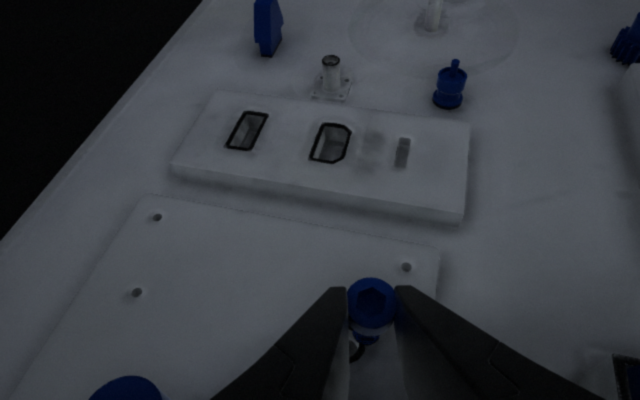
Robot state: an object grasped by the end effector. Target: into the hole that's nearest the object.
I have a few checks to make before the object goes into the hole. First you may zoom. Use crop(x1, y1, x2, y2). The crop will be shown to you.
crop(300, 260, 440, 400)
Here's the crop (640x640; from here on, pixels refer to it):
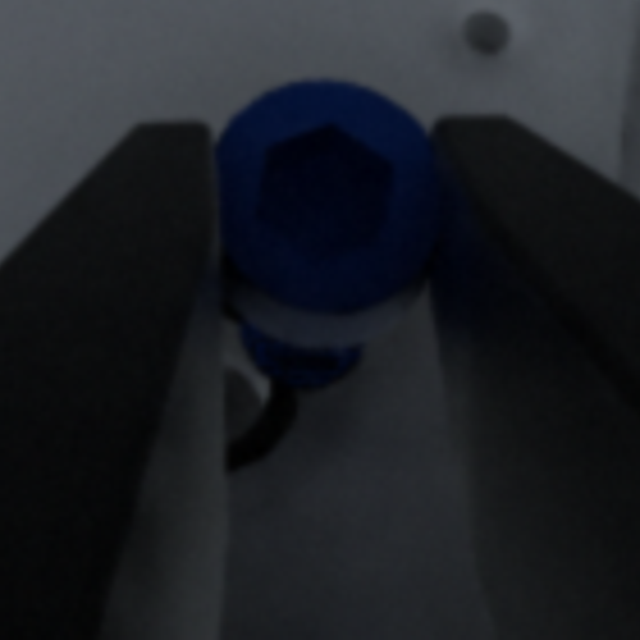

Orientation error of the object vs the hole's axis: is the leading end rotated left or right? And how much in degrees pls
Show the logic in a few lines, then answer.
Leading end at (302, 327)
20 mm back along its center line: (318, 235)
If it were straight, that would be at (316, 185)
The difference has a component of 3.5 px right
At about 18.37 px/mm, that's 3.5 / 18.37 = 0.2 mm
Its upper end leans asin(0.2 / 20) = 1° that way, so its leading end points left
So: 1 degree left

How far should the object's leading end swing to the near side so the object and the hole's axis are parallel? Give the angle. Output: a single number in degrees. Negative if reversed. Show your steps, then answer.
Leading end at (302, 327)
20 mm back along its center line: (318, 235)
If it were straight, that would be at (316, 185)
The difference has a component of 48.0 px to the near side
At about 16.93 px/mm, that's 48.0 / 16.93 = 2.8 mm
Its upper end leans asin(2.8 / 20) = 8° that way, so its leading end points to the far side
So: 8

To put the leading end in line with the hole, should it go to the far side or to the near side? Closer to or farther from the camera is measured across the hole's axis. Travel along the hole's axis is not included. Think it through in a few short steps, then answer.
Leading end at (302, 327), hole at (196, 377)
Gap along the axis ≈ 2.5 mm
Pushed straight in, it lands at (301, 343)
Its miss has a component of 41.7 px to the far side
Scale that way ≈ 15.32 px/mm
Offset = 41.7 / 15.32 = 2.7 mm
So: Near side

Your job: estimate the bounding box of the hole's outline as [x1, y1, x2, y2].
[124, 307, 269, 449]

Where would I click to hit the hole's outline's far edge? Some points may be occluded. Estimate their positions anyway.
(201, 306)

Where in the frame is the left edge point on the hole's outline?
(123, 371)

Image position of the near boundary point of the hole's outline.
(192, 450)

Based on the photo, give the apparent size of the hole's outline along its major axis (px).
146

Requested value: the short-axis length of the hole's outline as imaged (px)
141

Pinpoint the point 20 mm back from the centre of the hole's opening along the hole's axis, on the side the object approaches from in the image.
(195, 242)

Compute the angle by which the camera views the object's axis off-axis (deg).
14

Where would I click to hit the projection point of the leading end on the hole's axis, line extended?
(196, 362)
